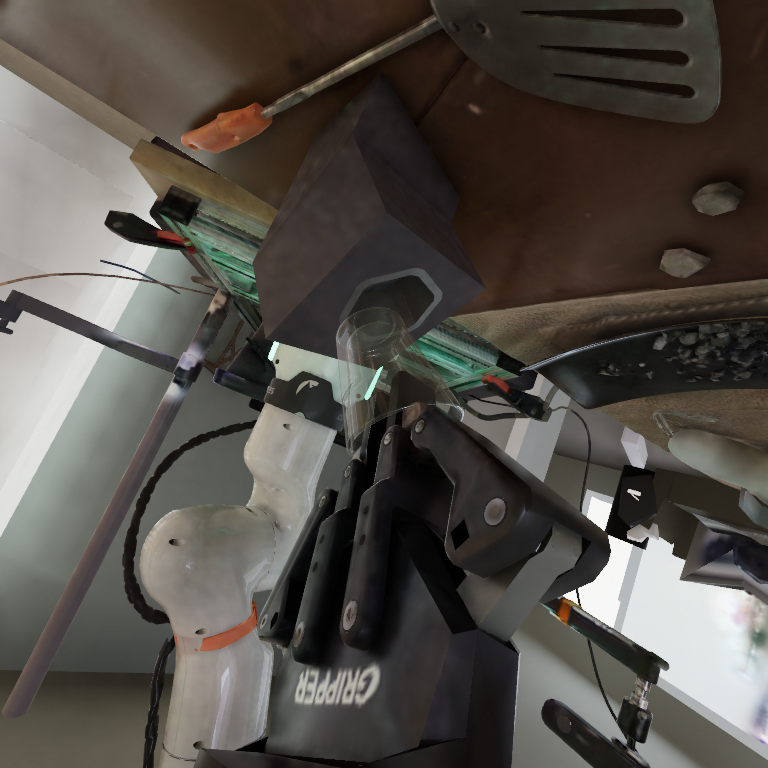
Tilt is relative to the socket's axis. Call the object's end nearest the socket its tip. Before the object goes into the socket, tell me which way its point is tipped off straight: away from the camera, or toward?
Away
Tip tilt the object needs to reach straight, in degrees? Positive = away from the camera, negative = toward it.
-4°
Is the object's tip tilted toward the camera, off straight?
No.
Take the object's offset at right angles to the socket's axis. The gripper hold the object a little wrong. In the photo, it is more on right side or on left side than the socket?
Left side
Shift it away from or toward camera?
Toward
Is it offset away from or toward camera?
Away
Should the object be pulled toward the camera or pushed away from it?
pulled
